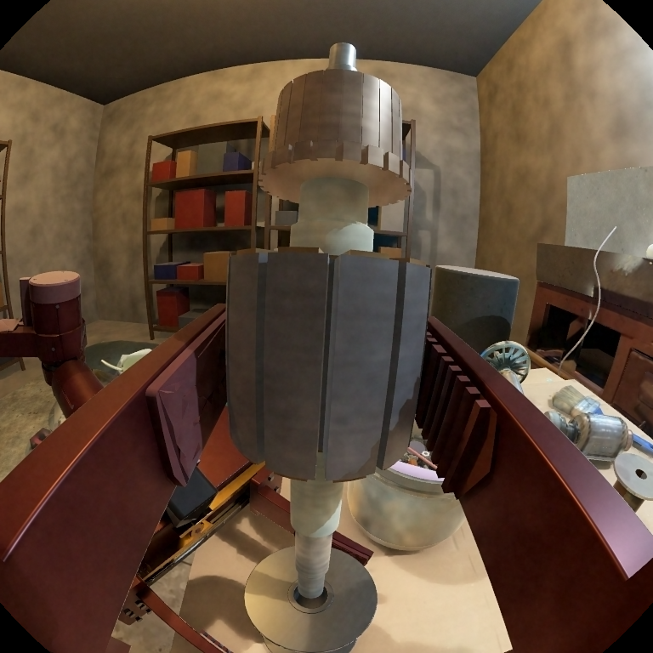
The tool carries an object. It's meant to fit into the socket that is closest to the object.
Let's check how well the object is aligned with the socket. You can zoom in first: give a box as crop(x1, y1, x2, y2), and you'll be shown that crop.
crop(260, 530, 360, 630)
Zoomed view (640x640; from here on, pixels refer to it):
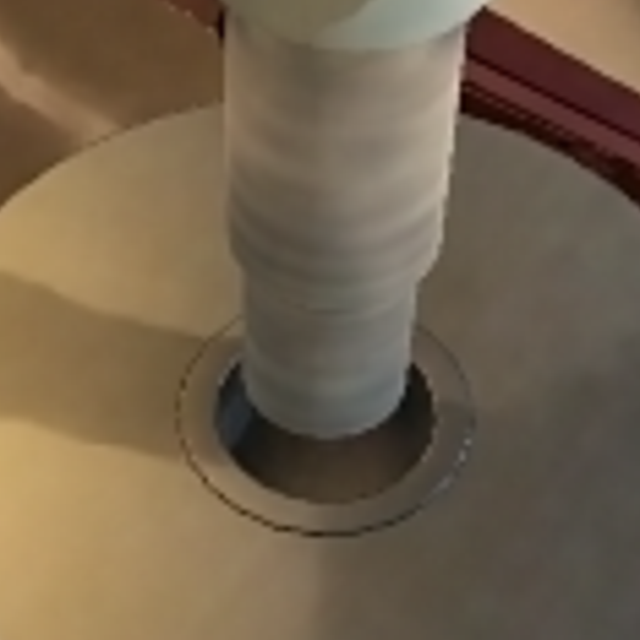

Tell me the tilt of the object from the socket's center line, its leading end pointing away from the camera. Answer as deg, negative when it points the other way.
-9

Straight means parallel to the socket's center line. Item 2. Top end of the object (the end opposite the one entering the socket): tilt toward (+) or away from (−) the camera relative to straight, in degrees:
-9°

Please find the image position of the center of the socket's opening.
(325, 412)

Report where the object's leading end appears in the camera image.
(324, 383)

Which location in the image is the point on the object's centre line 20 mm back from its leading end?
(334, 220)

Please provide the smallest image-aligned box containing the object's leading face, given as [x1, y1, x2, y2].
[243, 324, 404, 444]

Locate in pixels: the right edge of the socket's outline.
(434, 414)

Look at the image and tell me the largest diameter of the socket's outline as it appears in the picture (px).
216

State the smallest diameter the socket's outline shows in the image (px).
173

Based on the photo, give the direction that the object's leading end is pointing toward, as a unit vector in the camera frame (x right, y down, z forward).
[-0.06, 0.99, 0.14]

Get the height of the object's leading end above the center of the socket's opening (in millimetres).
6

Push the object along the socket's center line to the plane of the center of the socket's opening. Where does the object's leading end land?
(323, 411)
